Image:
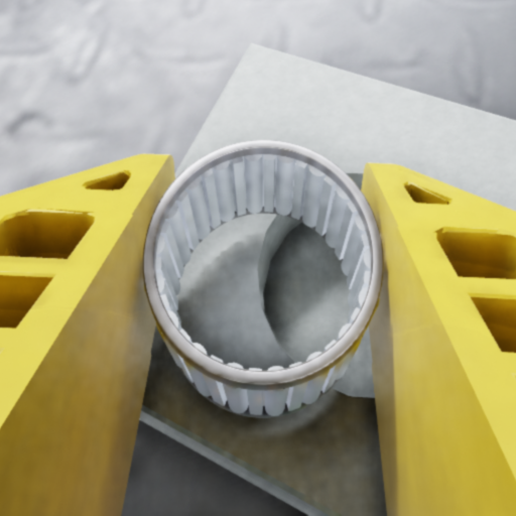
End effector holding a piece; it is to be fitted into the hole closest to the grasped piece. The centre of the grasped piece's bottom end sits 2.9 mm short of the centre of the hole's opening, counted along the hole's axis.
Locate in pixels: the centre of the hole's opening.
(364, 271)

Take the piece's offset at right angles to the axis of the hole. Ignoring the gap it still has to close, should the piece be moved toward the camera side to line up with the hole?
No

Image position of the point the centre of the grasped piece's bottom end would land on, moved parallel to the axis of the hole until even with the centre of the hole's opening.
(264, 305)

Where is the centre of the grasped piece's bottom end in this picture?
(263, 299)

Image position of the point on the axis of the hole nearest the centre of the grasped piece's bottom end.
(365, 264)

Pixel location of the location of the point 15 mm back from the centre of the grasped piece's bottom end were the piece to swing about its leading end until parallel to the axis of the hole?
(256, 264)

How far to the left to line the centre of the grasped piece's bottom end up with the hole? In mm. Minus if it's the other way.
-16.7

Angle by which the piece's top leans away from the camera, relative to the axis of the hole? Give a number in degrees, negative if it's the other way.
0

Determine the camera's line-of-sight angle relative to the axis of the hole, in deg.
20

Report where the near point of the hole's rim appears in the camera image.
(375, 399)

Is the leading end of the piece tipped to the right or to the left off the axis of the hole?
left

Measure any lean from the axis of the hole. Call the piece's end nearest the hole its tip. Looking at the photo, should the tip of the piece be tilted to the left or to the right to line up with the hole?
To the right.
